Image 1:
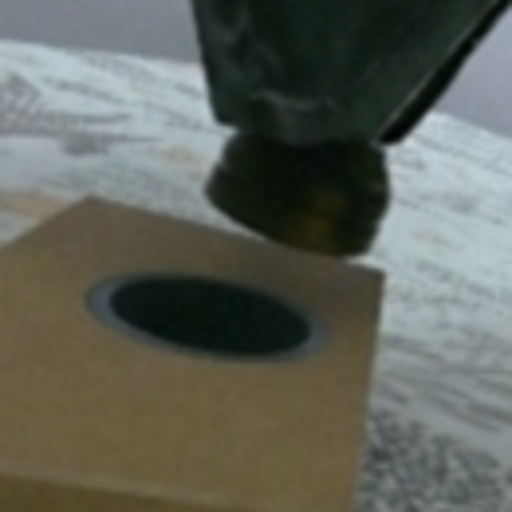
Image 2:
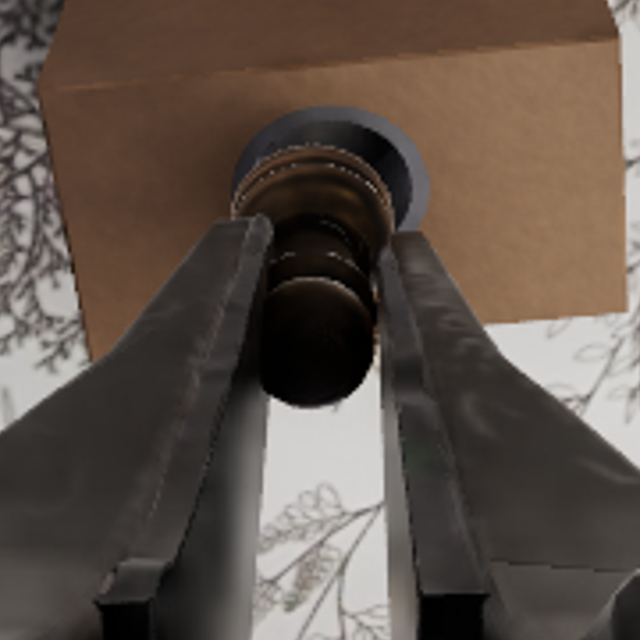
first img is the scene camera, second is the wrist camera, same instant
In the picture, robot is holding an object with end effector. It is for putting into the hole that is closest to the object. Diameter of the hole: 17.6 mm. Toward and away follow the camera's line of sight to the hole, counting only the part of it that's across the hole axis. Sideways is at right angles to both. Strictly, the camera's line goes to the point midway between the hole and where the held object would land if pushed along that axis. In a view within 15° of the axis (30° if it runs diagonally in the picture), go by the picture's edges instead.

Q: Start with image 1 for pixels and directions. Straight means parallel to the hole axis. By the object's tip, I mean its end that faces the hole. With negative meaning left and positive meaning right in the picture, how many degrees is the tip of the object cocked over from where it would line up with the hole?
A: -7.0°

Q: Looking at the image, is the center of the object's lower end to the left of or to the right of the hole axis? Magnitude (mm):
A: Right, 3.9 mm

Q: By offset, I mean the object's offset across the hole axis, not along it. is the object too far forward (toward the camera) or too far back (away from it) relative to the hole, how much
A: too far back, 1.3 mm

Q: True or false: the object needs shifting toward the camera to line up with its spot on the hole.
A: True
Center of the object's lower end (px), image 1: (289,222)
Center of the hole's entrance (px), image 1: (215,314)
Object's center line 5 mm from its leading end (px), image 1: (309,177)
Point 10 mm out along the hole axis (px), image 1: (243,219)
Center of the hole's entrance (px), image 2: (330,191)
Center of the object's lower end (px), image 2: (312,218)
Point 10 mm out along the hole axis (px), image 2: (331,245)
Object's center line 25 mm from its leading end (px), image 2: (310,351)
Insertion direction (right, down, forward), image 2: [-0.03, -0.40, 0.92]
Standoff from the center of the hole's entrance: 10.5 mm
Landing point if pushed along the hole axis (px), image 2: (312,162)
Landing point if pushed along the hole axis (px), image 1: (259,318)
